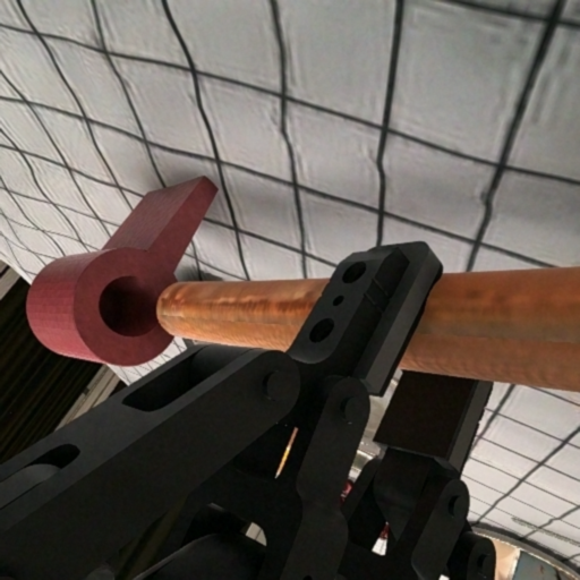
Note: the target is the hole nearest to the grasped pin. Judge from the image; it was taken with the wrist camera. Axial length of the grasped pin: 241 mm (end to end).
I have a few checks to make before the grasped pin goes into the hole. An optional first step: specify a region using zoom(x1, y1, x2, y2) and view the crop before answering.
zoom(60, 230, 350, 520)
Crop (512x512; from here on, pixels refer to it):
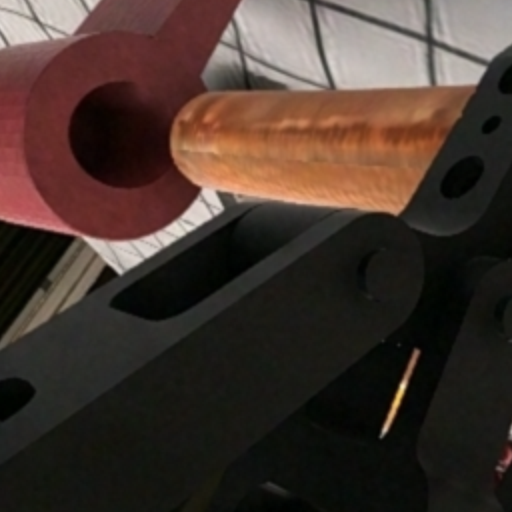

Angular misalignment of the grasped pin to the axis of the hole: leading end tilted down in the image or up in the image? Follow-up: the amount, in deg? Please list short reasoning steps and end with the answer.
Leading end at (216, 140)
50 mm back along its center line: (332, 146)
If it were straight, that would be at (347, 144)
The difference has a component of 2.6 px down in the image
At about 4.95 px/mm, that's 2.6 / 4.95 = 0.5 mm
Its tail end leans asin(0.5 / 50) = 1° that way, so its leading end points up in the image
So: 1 degree up

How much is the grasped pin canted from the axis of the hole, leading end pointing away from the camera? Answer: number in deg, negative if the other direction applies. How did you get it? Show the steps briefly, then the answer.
Leading end at (216, 140)
50 mm back along its center line: (332, 146)
If it were straight, that would be at (347, 144)
The difference has a component of 13.9 px closer to the camera
At about 3.88 px/mm, that's 13.9 / 3.88 = 3.6 mm
Its tail end leans asin(3.6 / 50) = 4° that way, so its leading end points farther from the camera
So: 4

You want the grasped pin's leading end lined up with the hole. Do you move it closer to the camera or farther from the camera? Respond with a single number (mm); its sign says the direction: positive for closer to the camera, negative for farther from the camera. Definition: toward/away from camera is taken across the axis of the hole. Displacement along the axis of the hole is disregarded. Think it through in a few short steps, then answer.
Leading end at (216, 140), hole at (126, 135)
Gap along the axis ≈ 8.3 mm
Pushed straight in, it lands at (198, 140)
Its miss has a component of 72.3 px farther from the camera
Scale that way ≈ 3.76 px/mm
Offset = 72.3 / 3.76 = 19.2 mm
So: 19.2

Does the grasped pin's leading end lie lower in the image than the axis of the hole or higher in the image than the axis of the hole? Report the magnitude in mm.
0.6 mm lower

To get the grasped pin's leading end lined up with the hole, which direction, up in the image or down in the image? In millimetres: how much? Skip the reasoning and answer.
0.6 mm up

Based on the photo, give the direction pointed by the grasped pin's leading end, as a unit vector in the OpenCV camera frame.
[-0.62, 0.00, 0.79]

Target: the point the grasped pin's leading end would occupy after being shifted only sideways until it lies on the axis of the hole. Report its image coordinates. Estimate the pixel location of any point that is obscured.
(143, 135)

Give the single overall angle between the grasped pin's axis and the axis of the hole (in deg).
4
